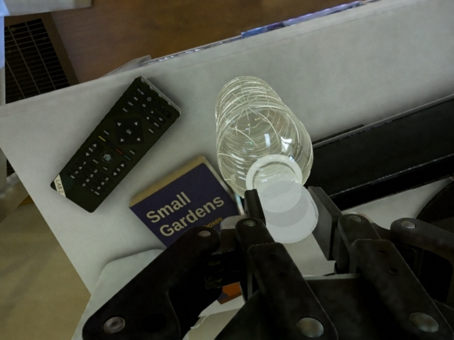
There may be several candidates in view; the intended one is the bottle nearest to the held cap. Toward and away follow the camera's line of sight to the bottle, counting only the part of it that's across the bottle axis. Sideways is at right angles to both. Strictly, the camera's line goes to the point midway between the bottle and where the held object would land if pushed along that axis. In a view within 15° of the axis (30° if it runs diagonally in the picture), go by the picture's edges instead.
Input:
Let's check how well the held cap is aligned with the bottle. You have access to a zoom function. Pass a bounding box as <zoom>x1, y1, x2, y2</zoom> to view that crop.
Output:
<zoom>230, 140, 340, 250</zoom>
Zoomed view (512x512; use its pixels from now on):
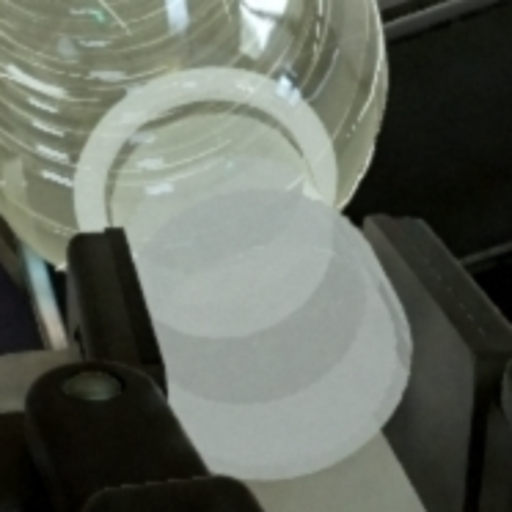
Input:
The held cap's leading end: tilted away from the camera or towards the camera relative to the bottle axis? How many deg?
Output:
Away, 4 degrees
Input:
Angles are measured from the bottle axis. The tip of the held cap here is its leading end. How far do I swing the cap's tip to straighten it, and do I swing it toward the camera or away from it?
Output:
4°, toward the camera
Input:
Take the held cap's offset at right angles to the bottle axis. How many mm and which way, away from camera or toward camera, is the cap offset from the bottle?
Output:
5.1 mm away from the camera.
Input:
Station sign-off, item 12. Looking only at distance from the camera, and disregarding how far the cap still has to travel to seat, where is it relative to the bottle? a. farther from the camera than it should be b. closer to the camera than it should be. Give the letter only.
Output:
a
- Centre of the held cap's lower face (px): (251, 306)
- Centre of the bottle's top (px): (228, 249)
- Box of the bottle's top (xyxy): [122, 155, 333, 338]
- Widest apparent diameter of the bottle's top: 216 px
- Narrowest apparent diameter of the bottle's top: 180 px
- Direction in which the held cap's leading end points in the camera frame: [-0.02, -0.38, 0.93]
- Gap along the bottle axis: 4.6 mm
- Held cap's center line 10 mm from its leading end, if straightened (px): (270, 356)
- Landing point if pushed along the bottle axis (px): (242, 284)
